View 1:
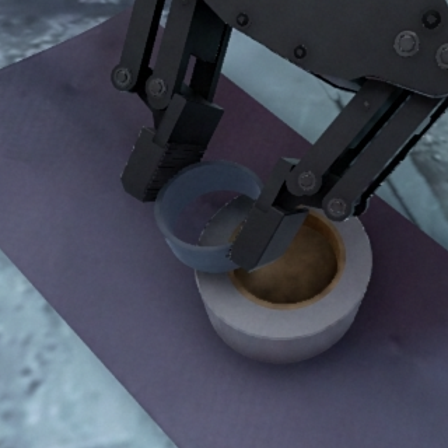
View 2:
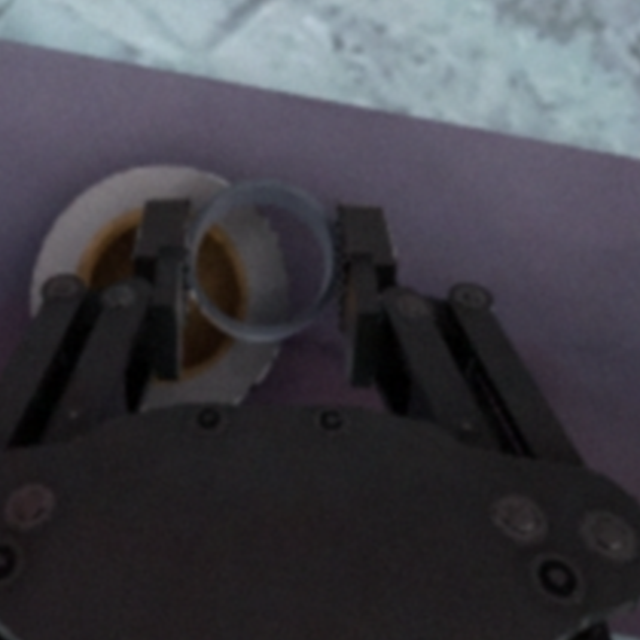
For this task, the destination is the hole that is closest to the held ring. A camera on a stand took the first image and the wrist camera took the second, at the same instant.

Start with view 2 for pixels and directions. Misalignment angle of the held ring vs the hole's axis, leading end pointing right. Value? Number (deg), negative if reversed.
-1
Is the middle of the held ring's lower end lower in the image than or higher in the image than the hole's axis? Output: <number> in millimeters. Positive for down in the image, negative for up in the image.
-4.9
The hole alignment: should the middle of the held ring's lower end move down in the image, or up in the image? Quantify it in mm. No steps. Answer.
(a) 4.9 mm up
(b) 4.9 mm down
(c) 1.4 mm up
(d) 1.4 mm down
b
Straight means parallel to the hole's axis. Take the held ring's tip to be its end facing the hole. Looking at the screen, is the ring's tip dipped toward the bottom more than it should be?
Yes
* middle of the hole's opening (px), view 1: x=287, y=254
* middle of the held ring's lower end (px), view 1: x=221, y=227
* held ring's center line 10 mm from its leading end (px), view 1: x=215, y=211
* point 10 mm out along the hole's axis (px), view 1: x=287, y=238
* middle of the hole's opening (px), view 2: x=160, y=292
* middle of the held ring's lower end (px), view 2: x=260, y=266
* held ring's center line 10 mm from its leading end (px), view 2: x=262, y=258
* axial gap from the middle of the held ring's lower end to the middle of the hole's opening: 3.1 mm
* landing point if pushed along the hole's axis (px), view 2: x=259, y=268
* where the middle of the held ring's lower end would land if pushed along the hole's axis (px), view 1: x=222, y=232
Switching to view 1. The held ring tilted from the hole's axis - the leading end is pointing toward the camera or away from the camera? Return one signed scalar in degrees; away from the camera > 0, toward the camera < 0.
3
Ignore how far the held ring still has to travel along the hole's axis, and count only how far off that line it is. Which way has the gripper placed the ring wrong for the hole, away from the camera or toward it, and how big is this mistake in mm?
Away from the camera, 10.1 mm.
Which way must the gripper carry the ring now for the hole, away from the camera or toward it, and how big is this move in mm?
Toward the camera, 10.1 mm.
